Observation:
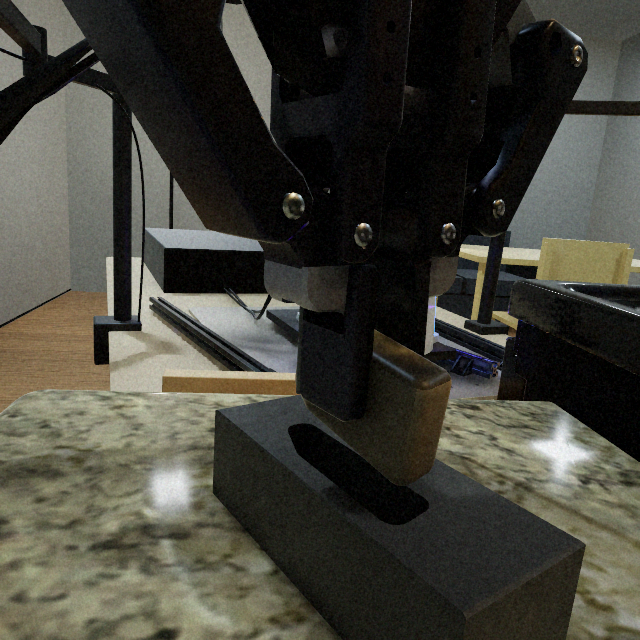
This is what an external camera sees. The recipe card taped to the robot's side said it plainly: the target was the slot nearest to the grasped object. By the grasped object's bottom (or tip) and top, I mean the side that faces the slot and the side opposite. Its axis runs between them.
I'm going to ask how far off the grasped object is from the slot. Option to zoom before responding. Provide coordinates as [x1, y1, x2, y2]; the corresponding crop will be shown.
[220, 310, 510, 600]
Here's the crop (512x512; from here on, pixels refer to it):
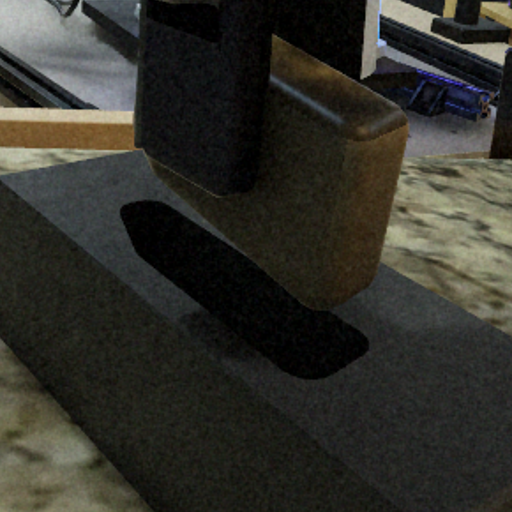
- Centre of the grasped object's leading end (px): (226, 208)
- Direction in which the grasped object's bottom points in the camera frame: [-0.13, 0.94, 0.33]
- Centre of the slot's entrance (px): (216, 274)
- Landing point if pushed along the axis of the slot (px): (219, 272)
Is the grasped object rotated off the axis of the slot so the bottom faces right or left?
Left
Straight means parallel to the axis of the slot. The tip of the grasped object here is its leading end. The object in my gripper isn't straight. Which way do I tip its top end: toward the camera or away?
Away from the camera.
